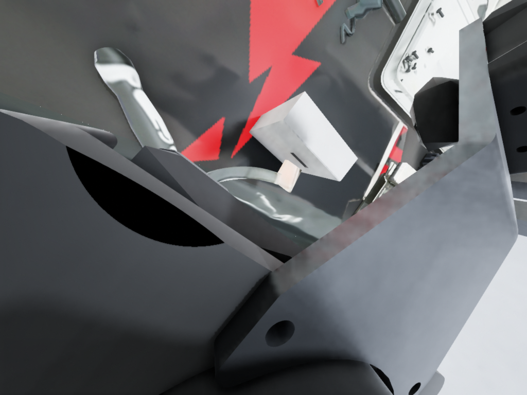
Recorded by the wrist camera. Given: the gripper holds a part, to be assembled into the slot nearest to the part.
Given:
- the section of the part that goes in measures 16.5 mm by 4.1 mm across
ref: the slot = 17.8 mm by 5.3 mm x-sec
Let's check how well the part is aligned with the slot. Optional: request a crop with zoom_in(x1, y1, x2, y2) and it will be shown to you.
zoom_in(220, 110, 330, 220)
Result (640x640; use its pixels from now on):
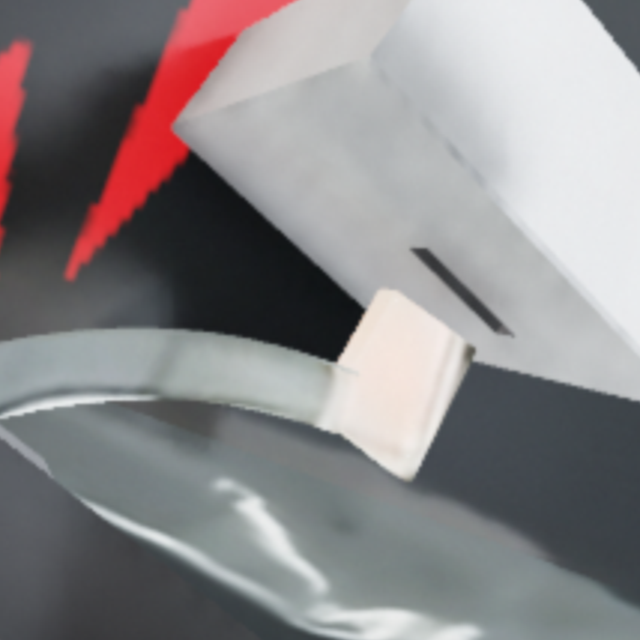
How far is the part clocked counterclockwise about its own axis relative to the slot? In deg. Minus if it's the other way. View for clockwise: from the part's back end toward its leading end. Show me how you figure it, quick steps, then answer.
Across its leading end, its midline runs from (407, 287) to (471, 349)
Matched to the slot, that would run from (407, 287) to (471, 349)
So it's rolled about 0°
Answer: 0
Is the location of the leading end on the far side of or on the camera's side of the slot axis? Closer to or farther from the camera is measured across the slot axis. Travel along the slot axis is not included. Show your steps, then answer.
Leading end at (440, 319), slot at (463, 292)
Gap along the axis ≈ 5.0 mm
Pushed straight in, it lands at (464, 287)
Its miss has a component of 5.0 px towards the camera
Scale that way ≈ 2.23 px/mm
Offset = 5.0 / 2.23 = 2.2 mm
Answer: camera's side
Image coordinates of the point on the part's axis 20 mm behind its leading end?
(343, 444)
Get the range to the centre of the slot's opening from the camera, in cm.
13.5 cm
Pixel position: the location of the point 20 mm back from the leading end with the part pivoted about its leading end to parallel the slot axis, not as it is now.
(344, 445)
